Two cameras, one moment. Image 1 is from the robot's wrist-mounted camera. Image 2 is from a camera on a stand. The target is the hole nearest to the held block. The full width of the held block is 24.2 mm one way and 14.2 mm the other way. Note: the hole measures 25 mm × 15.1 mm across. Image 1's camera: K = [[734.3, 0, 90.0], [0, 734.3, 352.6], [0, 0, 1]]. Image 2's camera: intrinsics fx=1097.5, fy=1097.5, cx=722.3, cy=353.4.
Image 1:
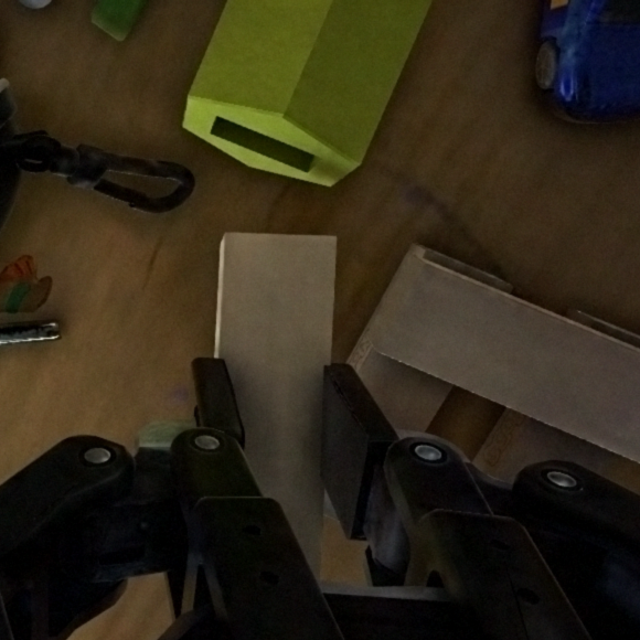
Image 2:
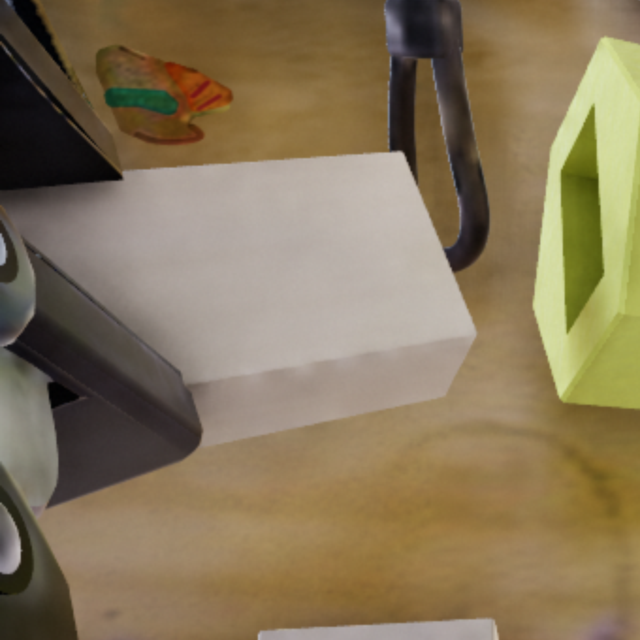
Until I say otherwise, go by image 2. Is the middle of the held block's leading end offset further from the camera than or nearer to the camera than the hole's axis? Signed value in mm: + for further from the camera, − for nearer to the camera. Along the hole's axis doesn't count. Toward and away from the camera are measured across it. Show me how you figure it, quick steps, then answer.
Image 2: leading end at [424, 275], hole at [580, 219]
Image 1: leading end at [275, 239], hole at [263, 145]
Let g be the gap along the axis, d the offset away from image 2's camera, and s the offset downward in image 2
s ≈ 9.1 mm
In image 2 it looks 16.2 mm out along the axis: 0.96 g + 0.26 d - 0.01 s = 16.2
In image 1 it looks 11.0 mm across the axis (right is positive): -0.6 d + 0.8 s = 11.0
Solving: g = 18.6 mm, d = -6.2 mm
Answer: -6.2
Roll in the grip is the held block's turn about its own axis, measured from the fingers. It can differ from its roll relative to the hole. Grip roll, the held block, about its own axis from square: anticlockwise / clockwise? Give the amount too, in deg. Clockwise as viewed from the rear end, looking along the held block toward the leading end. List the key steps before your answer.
Across its leading end, its midline runs from [390, 188] to [461, 367]
Square in the fingers, that would run from [391, 185] to [459, 370]
So it's rolled about 4° anticlockwise
Answer: Anticlockwise, 4 degrees
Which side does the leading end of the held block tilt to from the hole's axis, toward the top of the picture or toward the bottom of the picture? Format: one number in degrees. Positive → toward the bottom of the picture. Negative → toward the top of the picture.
-14
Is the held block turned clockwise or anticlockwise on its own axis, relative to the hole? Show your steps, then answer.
Across its leading end, its midline runs from [390, 188] to [461, 367]
Matched to the hole, that would run from [391, 185] to [460, 369]
So it's rolled about 3° anticlockwise
Answer: Anticlockwise
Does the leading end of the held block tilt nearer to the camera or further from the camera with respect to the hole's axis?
Further
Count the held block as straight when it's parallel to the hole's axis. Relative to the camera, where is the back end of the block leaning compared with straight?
Toward the camera
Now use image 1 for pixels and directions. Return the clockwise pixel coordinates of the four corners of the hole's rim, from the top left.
[216, 115], [323, 158], [307, 173], [209, 133]
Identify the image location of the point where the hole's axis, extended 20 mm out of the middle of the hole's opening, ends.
[228, 226]
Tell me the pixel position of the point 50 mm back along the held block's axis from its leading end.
[264, 458]
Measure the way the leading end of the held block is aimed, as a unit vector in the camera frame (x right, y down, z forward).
[0.06, -1.00, 0.03]
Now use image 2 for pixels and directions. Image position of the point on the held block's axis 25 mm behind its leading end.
[184, 308]
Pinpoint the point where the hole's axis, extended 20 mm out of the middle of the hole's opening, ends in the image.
[414, 193]
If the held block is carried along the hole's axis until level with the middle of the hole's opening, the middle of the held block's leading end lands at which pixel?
[583, 295]
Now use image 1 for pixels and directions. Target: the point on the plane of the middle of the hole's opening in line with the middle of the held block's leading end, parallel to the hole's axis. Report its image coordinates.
[308, 163]
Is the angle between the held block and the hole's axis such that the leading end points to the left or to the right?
Left
